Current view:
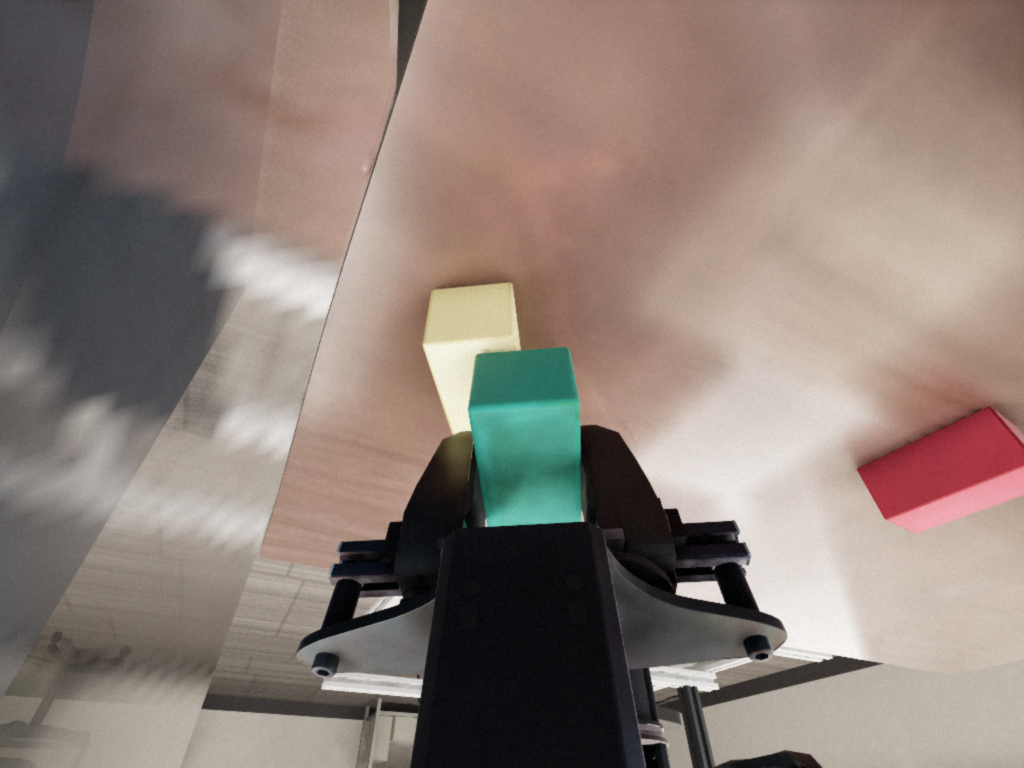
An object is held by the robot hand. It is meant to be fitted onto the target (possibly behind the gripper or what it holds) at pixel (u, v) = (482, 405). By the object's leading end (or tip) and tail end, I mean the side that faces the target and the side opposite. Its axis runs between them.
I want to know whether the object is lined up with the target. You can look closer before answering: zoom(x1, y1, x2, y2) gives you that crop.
zoom(270, 220, 640, 590)
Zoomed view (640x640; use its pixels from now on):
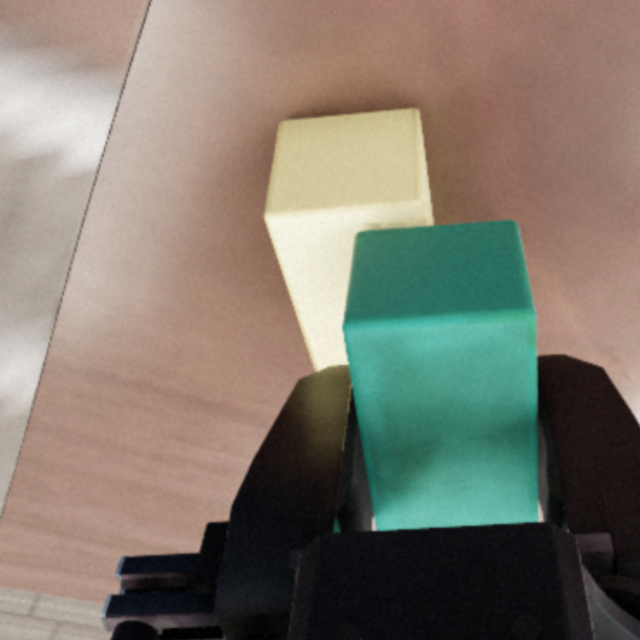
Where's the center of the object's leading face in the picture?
(447, 357)
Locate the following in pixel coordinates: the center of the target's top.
(367, 320)
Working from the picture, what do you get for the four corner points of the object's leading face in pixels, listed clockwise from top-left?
(353, 228), (518, 216), (524, 463), (389, 471)
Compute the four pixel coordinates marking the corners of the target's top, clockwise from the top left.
(260, 214), (424, 200), (451, 401), (325, 410)
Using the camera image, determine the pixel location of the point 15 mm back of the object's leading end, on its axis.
(449, 409)
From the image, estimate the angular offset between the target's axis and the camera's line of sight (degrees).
50
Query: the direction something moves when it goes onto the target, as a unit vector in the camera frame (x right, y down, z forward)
[-0.01, -0.74, 0.68]
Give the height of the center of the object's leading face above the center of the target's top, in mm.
9
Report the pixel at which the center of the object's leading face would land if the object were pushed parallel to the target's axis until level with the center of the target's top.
(445, 322)
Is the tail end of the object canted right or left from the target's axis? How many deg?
1° left
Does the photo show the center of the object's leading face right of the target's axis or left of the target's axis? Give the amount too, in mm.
16 mm right
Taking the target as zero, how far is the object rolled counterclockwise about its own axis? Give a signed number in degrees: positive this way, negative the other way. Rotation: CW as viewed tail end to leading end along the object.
-1
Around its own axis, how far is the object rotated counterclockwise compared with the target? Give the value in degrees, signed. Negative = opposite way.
-1
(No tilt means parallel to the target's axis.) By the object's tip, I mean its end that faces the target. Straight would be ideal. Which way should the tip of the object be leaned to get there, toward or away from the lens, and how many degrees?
Toward the lens, 14°
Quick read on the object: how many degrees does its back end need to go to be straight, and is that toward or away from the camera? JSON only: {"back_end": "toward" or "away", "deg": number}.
{"back_end": "away", "deg": 14}
